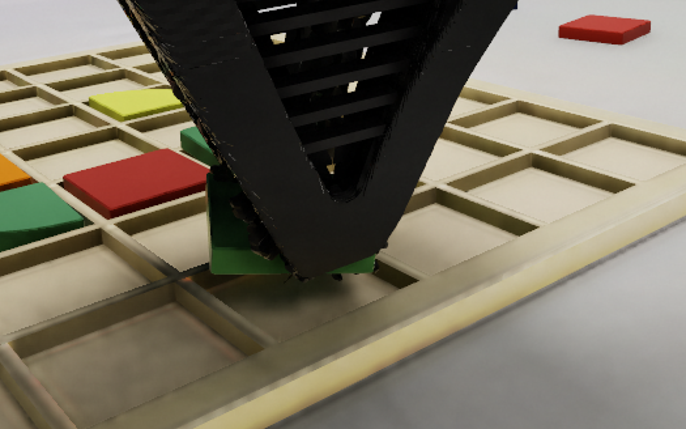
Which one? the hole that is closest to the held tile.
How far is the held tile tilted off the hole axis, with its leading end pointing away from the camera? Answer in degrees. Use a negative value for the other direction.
6
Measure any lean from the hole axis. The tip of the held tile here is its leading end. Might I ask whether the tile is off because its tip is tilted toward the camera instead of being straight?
No
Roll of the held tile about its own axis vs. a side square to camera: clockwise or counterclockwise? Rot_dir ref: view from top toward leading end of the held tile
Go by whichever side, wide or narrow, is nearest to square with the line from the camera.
Counterclockwise
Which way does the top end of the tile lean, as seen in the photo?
Right
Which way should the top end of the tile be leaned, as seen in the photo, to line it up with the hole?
Left
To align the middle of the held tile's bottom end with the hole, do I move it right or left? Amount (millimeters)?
2.4 mm right
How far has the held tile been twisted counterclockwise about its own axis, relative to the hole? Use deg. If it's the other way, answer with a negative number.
-28
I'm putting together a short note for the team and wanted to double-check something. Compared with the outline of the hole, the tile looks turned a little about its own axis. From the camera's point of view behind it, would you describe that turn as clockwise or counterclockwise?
Clockwise
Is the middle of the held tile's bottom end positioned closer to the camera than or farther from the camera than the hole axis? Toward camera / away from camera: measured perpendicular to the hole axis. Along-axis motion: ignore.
Farther
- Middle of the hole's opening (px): (301, 279)
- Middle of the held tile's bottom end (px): (284, 231)
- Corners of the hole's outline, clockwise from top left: (186, 277), (319, 228), (420, 280), (278, 344)
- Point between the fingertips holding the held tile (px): (306, 226)
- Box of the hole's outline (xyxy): [186, 228, 420, 344]
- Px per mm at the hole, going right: 6.1
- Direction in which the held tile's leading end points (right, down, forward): [-0.11, 0.91, 0.39]
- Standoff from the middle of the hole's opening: 5.6 mm
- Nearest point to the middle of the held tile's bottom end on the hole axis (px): (299, 248)
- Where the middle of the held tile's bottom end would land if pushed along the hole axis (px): (286, 261)
